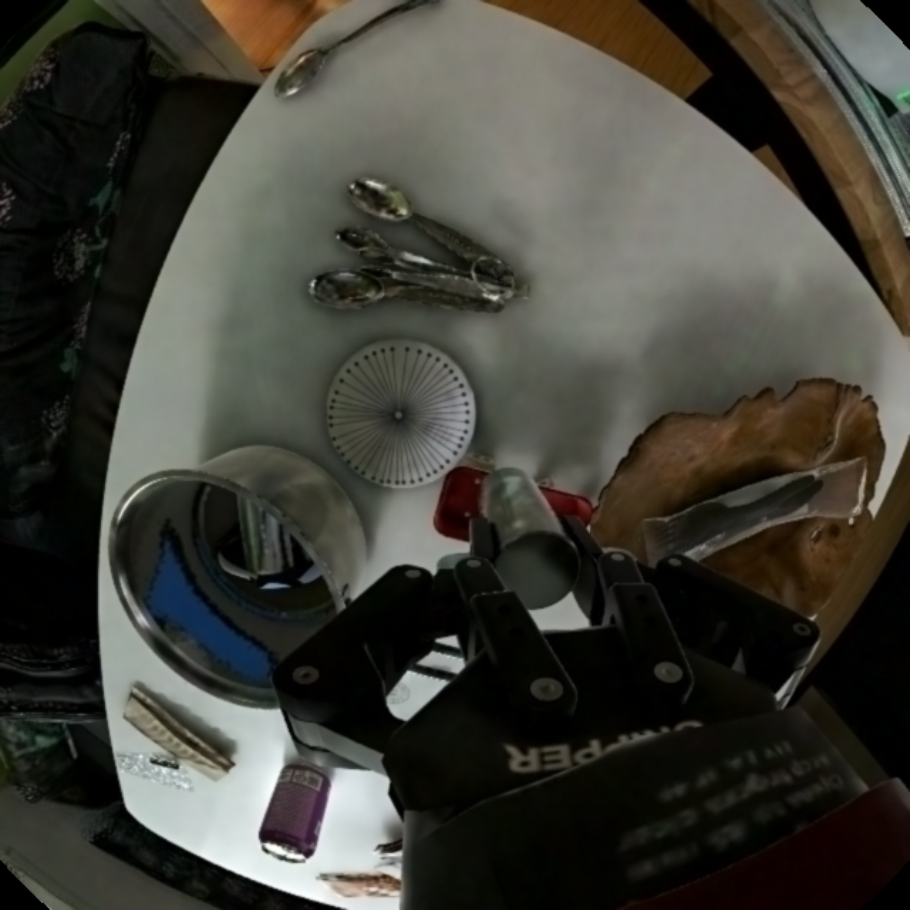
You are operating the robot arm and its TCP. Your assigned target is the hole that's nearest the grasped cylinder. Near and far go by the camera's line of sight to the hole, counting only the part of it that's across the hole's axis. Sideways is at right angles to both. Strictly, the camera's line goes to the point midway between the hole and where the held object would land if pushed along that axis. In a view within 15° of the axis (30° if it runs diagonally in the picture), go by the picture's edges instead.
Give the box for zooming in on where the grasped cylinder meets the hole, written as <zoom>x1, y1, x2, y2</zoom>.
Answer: <zoom>310, 300, 680, 670</zoom>
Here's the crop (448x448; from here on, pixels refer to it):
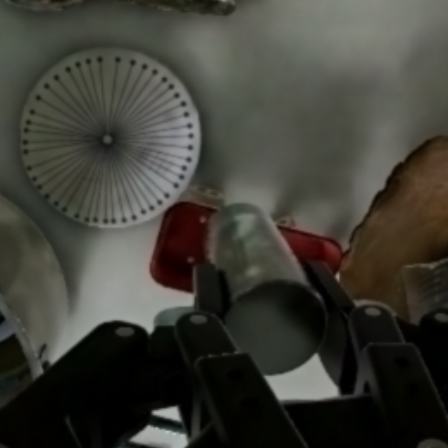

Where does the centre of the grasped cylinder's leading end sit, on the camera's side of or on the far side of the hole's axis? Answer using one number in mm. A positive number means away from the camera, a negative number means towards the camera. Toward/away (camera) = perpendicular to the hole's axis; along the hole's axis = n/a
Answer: -29.6

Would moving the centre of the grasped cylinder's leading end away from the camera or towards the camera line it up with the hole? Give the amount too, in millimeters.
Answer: away, 29.6 mm

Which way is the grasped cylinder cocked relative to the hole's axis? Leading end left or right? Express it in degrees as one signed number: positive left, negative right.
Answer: 1
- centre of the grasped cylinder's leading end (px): [239, 238]
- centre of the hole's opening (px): [248, 264]
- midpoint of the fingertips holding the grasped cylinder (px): [258, 287]
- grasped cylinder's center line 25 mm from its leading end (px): [247, 259]
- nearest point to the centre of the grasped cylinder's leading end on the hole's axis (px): [259, 295]
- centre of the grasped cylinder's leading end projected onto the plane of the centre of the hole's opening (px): [230, 213]
